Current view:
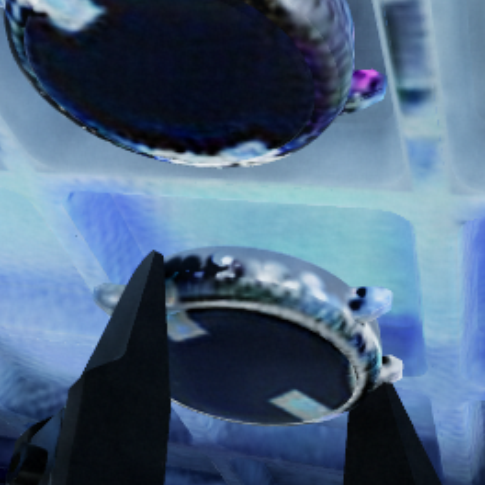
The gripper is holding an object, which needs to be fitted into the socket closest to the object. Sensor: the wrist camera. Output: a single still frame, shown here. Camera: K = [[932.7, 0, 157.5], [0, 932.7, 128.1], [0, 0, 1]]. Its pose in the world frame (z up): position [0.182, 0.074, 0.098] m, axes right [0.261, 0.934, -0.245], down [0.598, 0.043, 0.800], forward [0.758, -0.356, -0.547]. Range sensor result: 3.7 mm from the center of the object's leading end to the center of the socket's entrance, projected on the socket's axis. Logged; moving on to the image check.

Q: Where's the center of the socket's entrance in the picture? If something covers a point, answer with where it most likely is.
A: (255, 292)
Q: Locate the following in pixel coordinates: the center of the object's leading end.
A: (251, 309)
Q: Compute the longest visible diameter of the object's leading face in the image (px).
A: 237
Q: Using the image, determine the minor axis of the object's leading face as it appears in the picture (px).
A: 128
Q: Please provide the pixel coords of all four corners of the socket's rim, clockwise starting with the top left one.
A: (49, 187), (414, 214), (431, 383), (149, 345)
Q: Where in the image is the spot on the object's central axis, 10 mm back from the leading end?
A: (244, 360)
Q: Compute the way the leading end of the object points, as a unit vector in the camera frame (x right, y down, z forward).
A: [0.18, -0.72, 0.67]
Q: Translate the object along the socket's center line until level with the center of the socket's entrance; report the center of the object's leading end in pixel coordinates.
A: (254, 291)
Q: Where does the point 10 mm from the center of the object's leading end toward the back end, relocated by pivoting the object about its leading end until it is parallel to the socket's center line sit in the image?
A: (239, 362)
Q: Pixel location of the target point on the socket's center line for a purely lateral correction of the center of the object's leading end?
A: (251, 311)
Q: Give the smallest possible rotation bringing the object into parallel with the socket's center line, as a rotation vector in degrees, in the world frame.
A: [6, 7, 0]
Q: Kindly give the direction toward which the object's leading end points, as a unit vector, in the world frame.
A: [0.12, -0.10, -0.99]
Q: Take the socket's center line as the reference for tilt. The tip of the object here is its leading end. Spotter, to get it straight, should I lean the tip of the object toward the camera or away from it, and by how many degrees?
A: Toward the camera, 8°
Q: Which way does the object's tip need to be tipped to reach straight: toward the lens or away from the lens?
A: Toward the lens, by 8°.
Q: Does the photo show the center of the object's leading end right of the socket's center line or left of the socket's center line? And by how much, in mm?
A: 0.1 mm left
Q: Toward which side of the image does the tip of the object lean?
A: Left
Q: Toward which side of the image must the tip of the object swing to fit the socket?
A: Right
